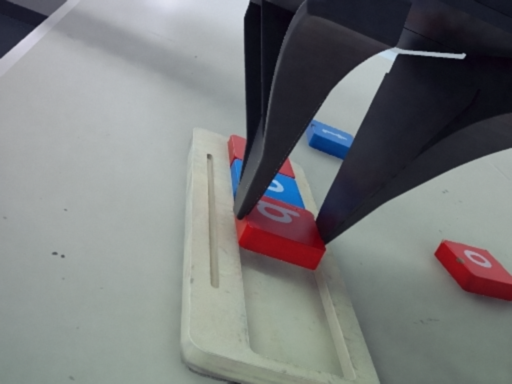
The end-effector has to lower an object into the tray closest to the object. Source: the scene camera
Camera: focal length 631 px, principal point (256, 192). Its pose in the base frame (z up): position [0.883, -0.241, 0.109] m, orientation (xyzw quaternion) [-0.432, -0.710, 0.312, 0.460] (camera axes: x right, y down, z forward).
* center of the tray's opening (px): (283, 268)
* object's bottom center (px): (273, 238)
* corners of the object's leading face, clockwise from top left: (232, 206), (303, 229), (317, 272), (238, 247)
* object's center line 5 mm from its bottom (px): (278, 227)
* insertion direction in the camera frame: [-0.38, 0.84, 0.38]
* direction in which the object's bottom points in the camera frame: [-0.39, 0.84, 0.37]
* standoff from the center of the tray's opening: 2 mm
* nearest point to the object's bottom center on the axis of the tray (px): (285, 264)
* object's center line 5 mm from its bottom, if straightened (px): (278, 227)
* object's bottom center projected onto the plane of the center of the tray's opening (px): (270, 242)
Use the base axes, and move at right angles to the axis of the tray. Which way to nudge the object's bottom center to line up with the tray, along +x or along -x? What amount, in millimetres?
+x, 15 mm
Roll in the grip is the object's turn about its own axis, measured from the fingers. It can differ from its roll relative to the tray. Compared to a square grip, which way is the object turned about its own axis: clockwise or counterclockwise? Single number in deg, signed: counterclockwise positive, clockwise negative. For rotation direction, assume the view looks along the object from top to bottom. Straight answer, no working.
1
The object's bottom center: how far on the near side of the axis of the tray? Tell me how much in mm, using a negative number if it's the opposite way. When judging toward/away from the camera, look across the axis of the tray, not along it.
-15
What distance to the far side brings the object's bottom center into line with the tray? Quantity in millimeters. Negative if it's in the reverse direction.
-15
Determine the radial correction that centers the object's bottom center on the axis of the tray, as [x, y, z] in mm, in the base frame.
[15.2, 8.0, 0.0]
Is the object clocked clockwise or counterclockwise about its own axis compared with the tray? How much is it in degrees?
counterclockwise, 1°
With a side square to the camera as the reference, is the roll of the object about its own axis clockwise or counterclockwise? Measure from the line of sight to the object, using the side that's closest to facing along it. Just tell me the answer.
counterclockwise
